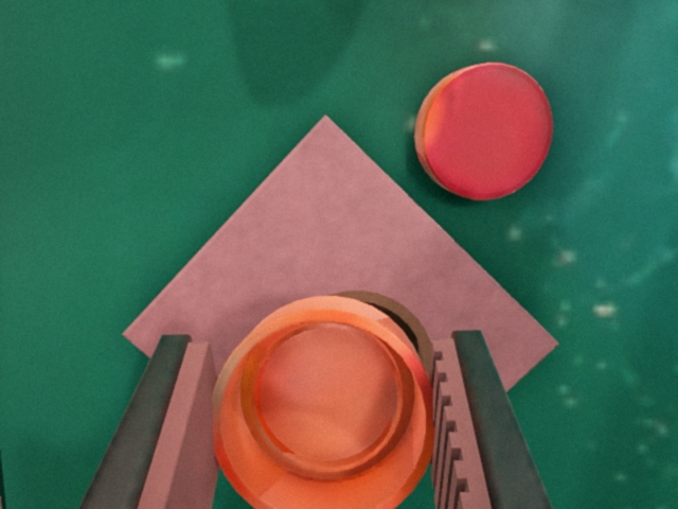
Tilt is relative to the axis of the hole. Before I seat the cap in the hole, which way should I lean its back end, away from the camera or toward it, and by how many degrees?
Away from the camera, by 9 degrees.

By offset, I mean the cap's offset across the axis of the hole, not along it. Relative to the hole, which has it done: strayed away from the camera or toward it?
toward

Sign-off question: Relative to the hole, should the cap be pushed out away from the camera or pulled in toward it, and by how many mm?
Out away from the camera, 15.0 mm

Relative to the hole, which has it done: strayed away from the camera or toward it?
toward

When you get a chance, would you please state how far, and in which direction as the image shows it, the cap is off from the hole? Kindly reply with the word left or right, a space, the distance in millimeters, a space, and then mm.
left 5.3 mm
